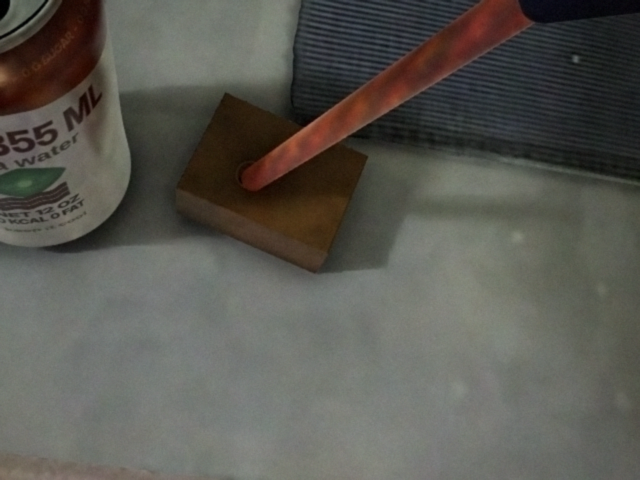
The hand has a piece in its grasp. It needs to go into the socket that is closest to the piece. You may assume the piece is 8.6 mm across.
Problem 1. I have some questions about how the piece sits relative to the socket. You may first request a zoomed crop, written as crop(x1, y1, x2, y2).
crop(190, 130, 290, 230)
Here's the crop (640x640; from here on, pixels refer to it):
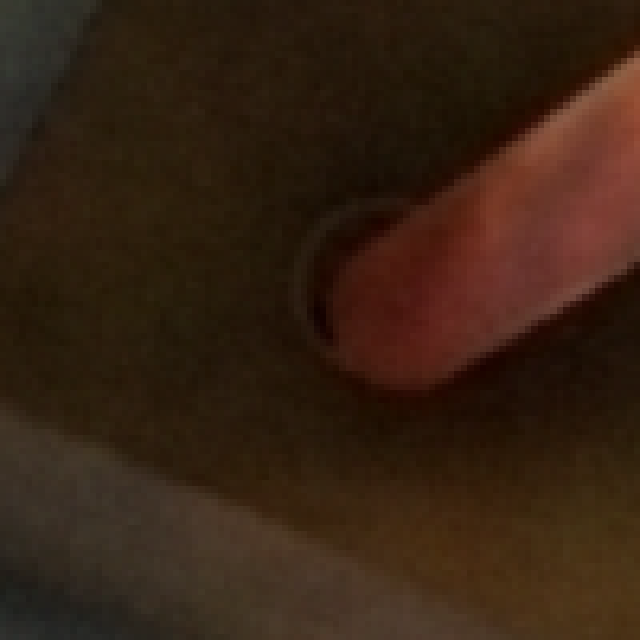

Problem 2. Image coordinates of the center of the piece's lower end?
[396, 319]

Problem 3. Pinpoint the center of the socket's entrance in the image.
[390, 289]

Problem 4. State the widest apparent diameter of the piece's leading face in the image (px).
152 px

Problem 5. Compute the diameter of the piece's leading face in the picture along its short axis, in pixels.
137 px

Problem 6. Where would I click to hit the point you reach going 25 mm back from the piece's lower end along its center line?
[557, 213]

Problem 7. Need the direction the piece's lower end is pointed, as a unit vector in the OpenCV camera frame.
[-0.42, 0.14, 0.90]

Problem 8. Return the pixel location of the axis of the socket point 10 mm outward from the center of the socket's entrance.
[406, 218]

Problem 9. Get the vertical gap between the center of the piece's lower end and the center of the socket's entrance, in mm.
1.8 mm

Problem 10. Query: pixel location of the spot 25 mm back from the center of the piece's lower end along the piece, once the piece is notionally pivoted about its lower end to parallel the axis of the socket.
[440, 131]

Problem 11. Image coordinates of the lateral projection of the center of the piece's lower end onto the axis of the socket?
[393, 277]

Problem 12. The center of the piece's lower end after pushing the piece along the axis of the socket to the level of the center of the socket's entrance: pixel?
[394, 331]

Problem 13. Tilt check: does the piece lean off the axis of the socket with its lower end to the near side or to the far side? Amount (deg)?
far side, 6°

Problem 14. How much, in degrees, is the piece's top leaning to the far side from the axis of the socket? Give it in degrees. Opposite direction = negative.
-6

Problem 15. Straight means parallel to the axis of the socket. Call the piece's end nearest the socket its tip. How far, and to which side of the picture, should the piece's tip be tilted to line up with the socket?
16° to the right

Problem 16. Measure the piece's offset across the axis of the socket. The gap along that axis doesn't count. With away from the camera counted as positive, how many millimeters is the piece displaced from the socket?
-2.5 mm

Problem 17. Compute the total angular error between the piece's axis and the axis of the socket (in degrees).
17°
